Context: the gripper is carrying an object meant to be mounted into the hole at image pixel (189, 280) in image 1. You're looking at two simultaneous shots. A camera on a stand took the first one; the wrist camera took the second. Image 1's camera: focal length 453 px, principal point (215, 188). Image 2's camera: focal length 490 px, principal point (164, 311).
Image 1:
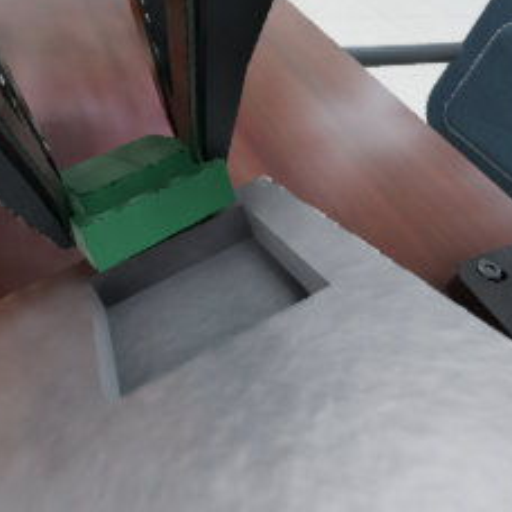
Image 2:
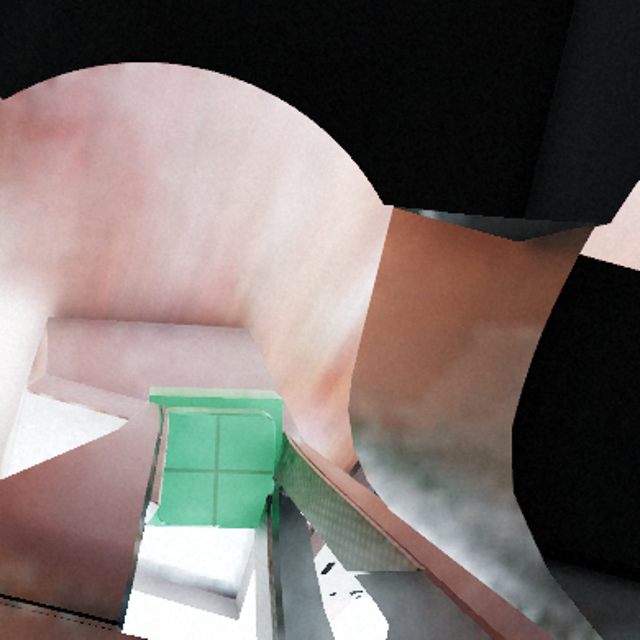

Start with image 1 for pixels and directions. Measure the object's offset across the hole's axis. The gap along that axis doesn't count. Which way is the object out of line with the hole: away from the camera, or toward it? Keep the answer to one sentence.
It is out of line away from the camera.
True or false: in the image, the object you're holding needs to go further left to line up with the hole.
False
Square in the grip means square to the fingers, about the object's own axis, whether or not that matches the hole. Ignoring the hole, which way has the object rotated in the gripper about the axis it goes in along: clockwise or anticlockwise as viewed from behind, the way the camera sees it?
anticlockwise
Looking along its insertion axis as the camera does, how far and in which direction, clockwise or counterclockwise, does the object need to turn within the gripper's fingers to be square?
It needs to turn 12° clockwise in the fingers.
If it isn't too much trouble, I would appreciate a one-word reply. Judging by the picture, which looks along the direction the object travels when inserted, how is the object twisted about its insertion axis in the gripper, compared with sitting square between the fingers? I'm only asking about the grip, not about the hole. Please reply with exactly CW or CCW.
CCW
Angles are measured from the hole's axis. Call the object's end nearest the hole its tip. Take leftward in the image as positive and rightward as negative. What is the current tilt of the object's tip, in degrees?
3°
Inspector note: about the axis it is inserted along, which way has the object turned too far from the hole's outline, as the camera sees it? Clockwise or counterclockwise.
counterclockwise
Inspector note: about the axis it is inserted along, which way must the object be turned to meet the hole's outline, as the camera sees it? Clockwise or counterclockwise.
clockwise
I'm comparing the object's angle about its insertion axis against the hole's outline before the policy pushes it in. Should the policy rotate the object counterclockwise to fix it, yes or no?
No.
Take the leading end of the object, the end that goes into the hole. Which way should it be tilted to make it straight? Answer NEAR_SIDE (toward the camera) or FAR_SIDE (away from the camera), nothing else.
FAR_SIDE
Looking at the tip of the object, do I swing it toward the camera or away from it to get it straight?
Away
